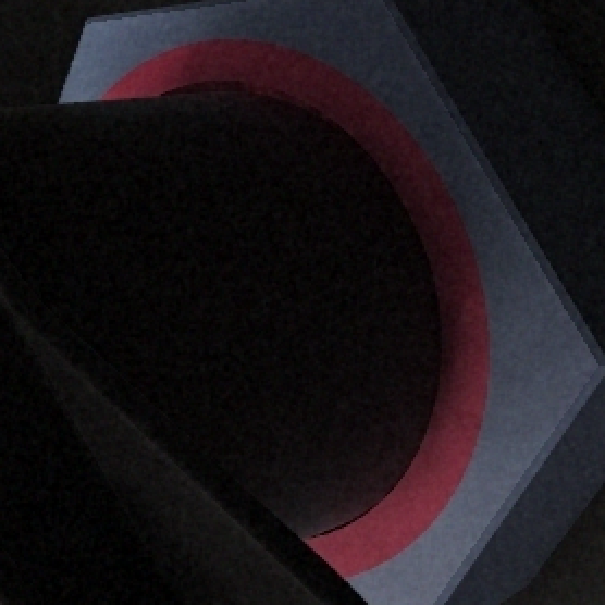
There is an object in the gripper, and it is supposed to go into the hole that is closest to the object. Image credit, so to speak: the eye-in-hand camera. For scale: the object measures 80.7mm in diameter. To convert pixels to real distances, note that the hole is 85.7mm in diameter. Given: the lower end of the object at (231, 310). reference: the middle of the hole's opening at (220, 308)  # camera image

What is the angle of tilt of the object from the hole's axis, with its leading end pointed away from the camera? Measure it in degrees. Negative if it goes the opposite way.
1

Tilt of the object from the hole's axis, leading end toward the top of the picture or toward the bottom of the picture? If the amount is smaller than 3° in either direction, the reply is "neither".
neither

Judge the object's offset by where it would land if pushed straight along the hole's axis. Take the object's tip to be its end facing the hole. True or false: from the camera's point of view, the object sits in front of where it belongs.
True

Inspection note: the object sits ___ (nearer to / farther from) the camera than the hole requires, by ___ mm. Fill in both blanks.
Nearer to, 3.8 mm

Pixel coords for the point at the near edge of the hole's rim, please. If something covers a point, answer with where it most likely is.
(427, 259)

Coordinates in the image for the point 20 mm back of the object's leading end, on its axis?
(159, 325)

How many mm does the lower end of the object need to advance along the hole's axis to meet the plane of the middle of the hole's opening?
1.7 mm

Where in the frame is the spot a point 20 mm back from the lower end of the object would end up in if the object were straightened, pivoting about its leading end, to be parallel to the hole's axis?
(157, 327)

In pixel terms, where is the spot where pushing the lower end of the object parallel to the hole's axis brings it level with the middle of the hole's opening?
(237, 308)
